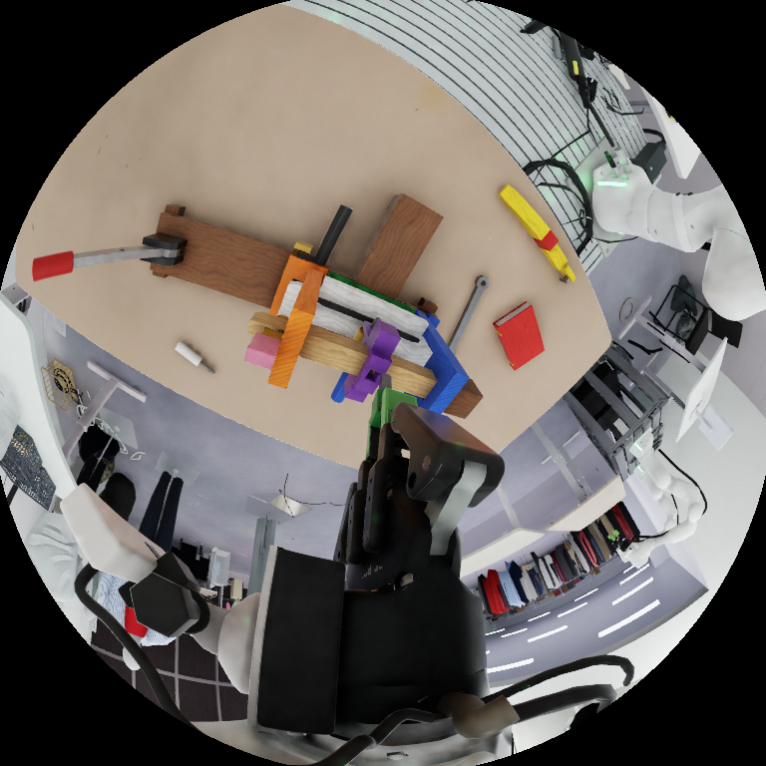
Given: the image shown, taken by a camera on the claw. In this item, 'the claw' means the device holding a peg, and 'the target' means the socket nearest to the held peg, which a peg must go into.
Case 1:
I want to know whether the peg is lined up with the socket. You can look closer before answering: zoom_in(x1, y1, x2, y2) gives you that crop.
zoom_in(320, 330, 420, 430)
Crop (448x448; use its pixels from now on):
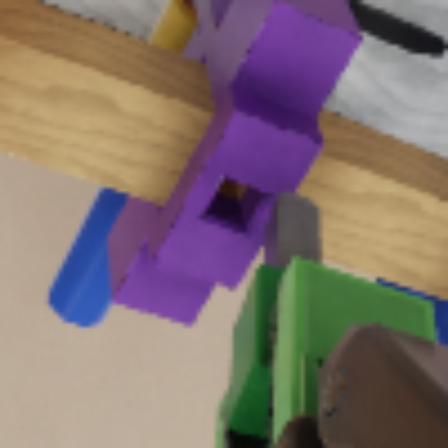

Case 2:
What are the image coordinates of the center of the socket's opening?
(235, 205)

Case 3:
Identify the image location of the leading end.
(291, 203)

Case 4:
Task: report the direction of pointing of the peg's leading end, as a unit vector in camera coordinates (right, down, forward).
[0.01, -0.61, 0.80]

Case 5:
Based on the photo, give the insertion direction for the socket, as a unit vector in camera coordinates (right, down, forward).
[-0.15, -0.60, 0.79]

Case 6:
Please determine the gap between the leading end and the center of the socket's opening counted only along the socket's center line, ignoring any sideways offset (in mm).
4 mm

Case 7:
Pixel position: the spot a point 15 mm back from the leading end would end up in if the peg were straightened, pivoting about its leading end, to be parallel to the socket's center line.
(305, 254)

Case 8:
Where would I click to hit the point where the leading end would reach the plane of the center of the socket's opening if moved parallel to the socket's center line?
(288, 192)

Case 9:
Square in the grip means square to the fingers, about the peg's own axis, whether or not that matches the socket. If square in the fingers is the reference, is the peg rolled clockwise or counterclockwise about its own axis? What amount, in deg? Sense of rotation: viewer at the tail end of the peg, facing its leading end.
Can't tell exactly from this view: somewhere between 13 degrees clockwise and 17 degrees counterclockwise. I'd look again from closer, or from another side.

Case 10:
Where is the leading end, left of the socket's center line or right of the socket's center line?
Right

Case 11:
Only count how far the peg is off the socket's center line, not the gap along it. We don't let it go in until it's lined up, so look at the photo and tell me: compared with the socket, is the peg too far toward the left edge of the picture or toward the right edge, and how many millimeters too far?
Toward the right edge, 10 mm

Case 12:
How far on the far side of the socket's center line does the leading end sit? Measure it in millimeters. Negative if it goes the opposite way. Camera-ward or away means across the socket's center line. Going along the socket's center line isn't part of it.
0

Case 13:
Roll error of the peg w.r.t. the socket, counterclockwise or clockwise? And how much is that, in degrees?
Hard to tell from this view: somewhere between 7 degrees counterclockwise and 37 degrees counterclockwise. I'd look again from closer, or from another side.

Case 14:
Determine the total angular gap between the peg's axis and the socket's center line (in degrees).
9 degrees
